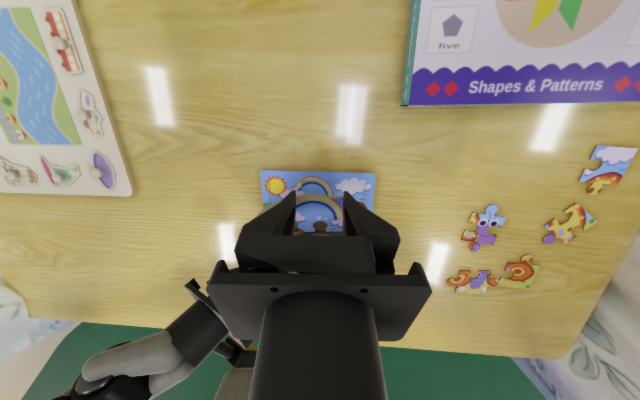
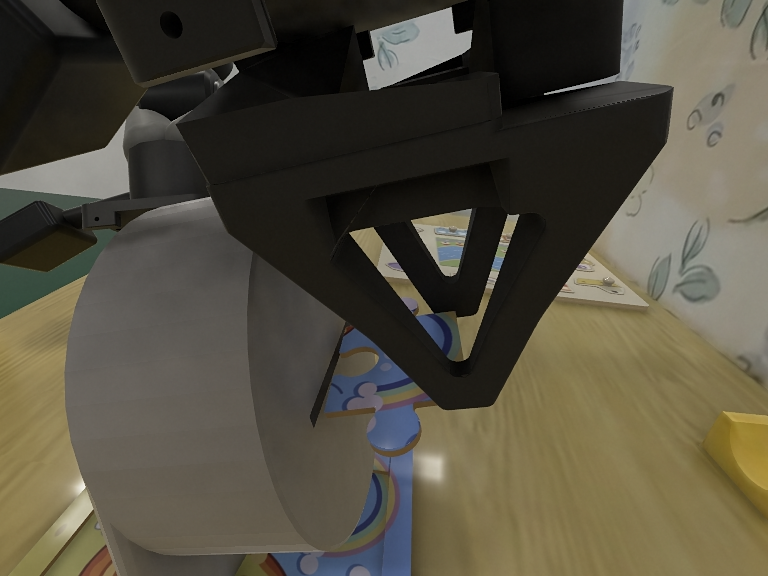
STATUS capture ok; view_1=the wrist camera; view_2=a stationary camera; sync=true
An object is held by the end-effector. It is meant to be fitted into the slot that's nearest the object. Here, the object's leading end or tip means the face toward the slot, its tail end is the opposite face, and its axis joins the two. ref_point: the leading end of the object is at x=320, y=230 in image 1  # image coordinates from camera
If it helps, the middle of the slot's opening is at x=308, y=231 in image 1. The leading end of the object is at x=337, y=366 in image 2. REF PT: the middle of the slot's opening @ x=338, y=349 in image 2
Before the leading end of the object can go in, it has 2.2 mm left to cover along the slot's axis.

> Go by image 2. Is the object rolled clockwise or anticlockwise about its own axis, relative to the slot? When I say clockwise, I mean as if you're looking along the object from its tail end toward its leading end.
Anticlockwise

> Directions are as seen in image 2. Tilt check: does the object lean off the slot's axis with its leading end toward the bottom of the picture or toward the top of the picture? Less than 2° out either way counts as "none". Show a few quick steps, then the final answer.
Leading end at x=337, y=366
30 mm back along its center line: x=424, y=354
If it were straight, that would be at x=424, y=356
The difference has a component of 2.1 px toward the top of the picture
At about 3.11 px/mm, that's 2.1 / 3.11 = 0.7 mm
Its tail end leans asin(0.7 / 30) = 1° that way, so its leading end points toward the bottom of the picture
Answer: none

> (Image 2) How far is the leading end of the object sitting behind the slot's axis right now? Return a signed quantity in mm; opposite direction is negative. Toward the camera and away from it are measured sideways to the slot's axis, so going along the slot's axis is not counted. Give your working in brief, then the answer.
Image 2: leading end at x=337, y=366, slot at x=338, y=349
Image 1: leading end at x=320, y=230, slot at x=308, y=231
Let g be the gap along the axis, d the offset away from image 2's camera, and s the offset downward in image 2
s ≈ 5.9 mm
In image 2 it looks -1.1 mm out along the axis: 0.95 g + 0.3 d - 0.01 s = -1.1
In image 1 it looks 11.8 mm across the axis (right is positive): -0.73 d + 0.69 s = 11.8
Solving: g = 2.2 mm, d = -10.6 mm
Answer: -10.6

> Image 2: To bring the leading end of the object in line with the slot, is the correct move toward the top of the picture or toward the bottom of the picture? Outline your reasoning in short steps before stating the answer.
Leading end at x=337, y=366, slot at x=338, y=349
Gap along the axis ≈ 2.2 mm
Pushed straight in, it lands at x=330, y=367
Its miss has a component of 16.7 px toward the bottom of the picture
Scale that way ≈ 2.85 px/mm
Offset = 16.7 / 2.85 = 5.9 mm
Answer: Up
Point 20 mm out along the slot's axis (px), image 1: x=307, y=216
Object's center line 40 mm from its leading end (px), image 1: x=319, y=199
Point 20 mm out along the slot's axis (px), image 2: x=391, y=342
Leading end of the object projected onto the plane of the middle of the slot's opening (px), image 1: x=320, y=232
